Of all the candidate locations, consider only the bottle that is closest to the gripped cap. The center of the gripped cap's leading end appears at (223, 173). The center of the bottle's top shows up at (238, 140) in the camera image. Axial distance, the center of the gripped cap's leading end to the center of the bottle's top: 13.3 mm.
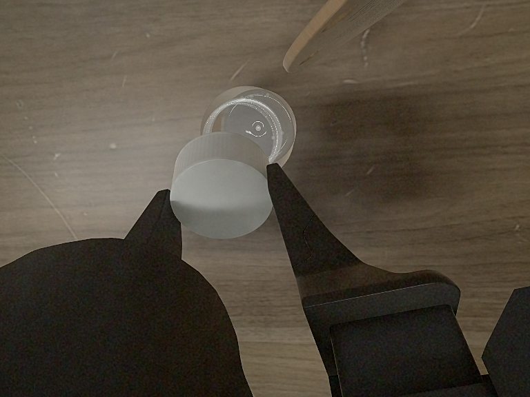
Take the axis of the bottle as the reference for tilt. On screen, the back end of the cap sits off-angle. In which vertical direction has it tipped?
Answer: Down
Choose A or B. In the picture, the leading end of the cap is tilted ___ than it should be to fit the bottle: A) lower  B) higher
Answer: B
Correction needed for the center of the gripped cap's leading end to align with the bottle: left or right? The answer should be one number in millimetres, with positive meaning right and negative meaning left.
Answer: 4.1
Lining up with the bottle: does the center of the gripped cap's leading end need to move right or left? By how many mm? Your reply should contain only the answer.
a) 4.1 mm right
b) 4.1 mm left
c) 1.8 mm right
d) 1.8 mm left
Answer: a
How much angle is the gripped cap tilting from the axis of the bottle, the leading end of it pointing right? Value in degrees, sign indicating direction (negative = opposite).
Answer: -9
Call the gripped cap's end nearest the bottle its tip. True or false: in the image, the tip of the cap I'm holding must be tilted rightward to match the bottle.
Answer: True
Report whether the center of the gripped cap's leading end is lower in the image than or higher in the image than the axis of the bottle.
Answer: Lower
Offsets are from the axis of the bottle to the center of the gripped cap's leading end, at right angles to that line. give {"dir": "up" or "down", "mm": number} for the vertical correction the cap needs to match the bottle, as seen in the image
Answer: {"dir": "up", "mm": 11.5}
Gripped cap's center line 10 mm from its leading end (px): (222, 188)
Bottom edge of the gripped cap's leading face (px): (224, 209)
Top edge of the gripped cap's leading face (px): (221, 131)
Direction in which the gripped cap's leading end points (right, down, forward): [-0.07, -0.62, 0.78]
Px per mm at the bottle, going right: 2.4
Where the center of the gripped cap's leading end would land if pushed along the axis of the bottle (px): (229, 167)
